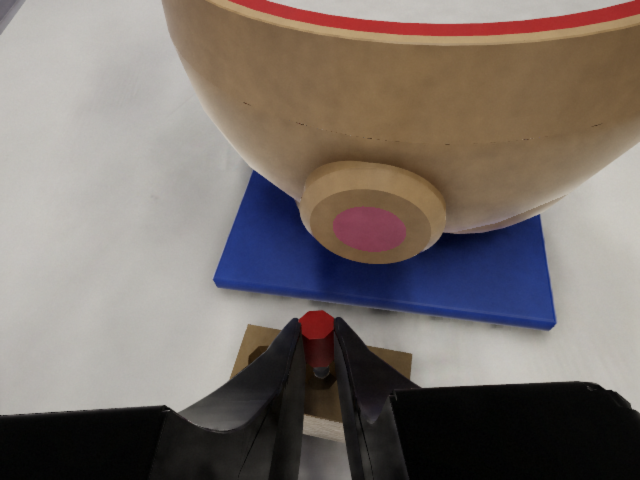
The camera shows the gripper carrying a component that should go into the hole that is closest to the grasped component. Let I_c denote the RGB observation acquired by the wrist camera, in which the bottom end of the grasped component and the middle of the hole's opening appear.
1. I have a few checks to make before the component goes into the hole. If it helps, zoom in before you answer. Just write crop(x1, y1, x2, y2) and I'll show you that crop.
crop(270, 330, 380, 440)
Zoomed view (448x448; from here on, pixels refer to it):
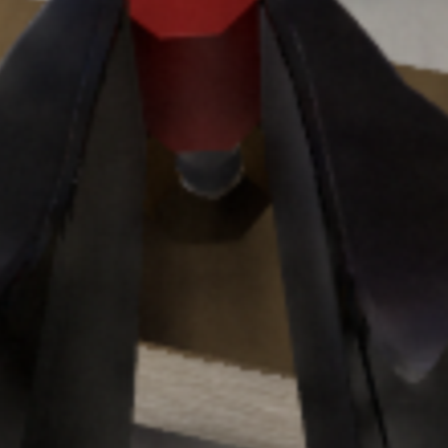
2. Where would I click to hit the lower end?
(212, 188)
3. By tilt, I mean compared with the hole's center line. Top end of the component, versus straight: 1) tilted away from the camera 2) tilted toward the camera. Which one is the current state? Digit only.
1
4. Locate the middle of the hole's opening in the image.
(206, 173)
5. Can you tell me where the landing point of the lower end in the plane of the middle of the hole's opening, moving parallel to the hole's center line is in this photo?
(213, 191)
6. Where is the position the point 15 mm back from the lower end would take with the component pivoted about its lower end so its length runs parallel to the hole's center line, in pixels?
(203, 131)
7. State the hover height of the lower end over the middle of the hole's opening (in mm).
0.8
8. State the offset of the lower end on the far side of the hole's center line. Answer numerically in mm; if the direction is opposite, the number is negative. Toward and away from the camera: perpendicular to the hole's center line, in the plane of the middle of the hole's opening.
-1.8
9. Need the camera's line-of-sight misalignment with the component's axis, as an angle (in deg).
32
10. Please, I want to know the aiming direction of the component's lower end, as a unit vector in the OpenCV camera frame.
[0.07, 0.76, 0.65]
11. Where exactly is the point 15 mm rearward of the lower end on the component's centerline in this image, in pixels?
(201, 94)
